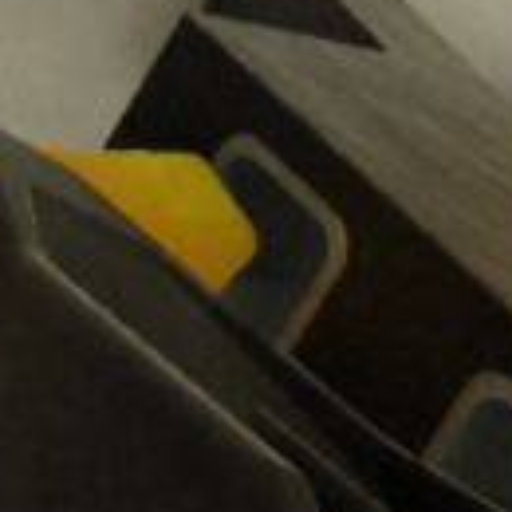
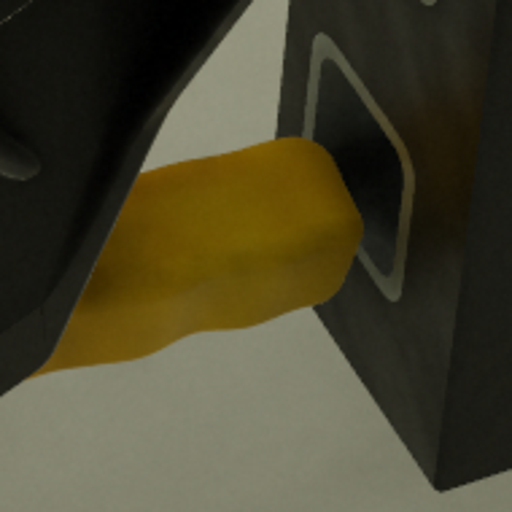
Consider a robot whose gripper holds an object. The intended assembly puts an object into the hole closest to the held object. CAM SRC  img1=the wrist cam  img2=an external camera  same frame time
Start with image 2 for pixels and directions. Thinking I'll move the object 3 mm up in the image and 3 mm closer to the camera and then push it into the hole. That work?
Not yet. Swing the object's rear end 3 deg down in the image and 3 deg farther from the camera, pivoting on its leading end. Twist it 11 deg counterclockwise, as seen from its rear end. Then make that move, and guide it straight in.
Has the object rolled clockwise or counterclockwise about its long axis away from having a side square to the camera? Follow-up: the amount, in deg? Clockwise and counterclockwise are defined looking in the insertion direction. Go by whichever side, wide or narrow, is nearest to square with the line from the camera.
Counterclockwise, 30 deg
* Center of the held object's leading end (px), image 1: [207, 234]
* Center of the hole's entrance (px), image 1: [249, 253]
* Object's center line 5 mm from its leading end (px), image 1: [180, 235]
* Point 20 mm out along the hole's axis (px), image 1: [127, 247]
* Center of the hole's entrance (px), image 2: [356, 166]
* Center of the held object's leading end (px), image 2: [337, 214]
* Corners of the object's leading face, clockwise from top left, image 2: [327, 128], [377, 225], [346, 299], [297, 203]
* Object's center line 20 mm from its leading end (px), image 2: [129, 265]
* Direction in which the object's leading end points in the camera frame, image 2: [0.89, -0.21, 0.41]
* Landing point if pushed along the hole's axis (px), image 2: [358, 207]
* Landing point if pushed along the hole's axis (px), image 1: [219, 235]
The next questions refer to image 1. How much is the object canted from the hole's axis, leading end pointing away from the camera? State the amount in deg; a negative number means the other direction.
+4
